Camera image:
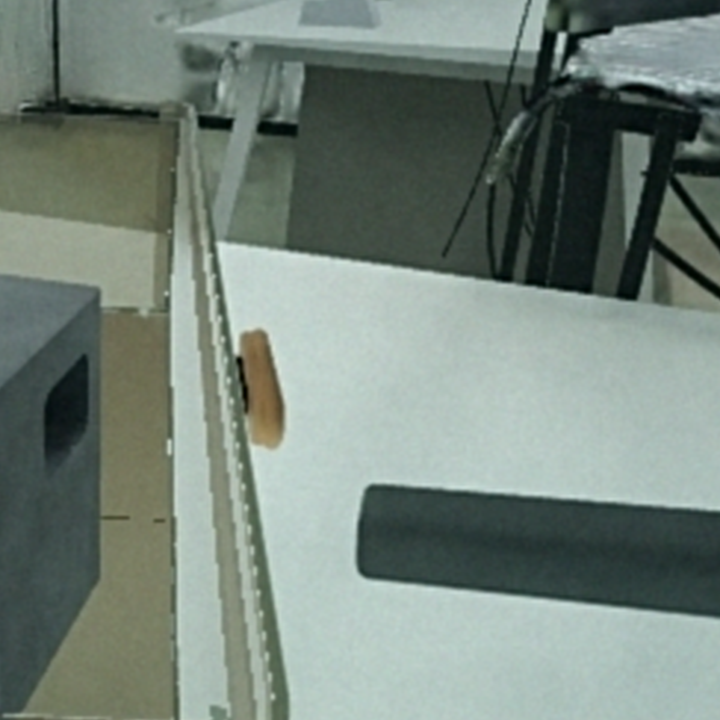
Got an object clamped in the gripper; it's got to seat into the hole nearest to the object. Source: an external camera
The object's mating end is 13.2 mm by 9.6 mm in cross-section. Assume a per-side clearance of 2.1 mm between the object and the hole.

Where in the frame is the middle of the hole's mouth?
(67, 414)
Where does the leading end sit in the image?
(357, 529)
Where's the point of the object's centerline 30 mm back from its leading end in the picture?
(601, 552)
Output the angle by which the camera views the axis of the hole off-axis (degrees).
71°
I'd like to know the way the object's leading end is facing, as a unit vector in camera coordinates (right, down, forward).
[-0.96, -0.04, 0.28]
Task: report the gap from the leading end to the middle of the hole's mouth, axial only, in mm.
42 mm
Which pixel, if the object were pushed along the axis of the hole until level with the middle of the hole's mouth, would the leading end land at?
(67, 473)
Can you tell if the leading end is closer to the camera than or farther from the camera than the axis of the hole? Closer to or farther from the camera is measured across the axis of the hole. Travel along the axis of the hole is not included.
Farther
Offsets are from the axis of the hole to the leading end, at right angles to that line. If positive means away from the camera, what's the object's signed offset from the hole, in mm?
+5 mm
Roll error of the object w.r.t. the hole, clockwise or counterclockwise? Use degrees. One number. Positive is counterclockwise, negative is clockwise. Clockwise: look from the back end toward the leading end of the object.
-7
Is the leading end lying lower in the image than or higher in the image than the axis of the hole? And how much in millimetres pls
Lower, 8 mm
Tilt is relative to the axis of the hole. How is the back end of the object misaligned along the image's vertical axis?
Tilted up
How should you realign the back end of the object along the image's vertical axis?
Tilt it down
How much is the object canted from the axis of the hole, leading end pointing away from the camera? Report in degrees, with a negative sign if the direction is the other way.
0
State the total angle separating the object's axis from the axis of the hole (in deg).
6°
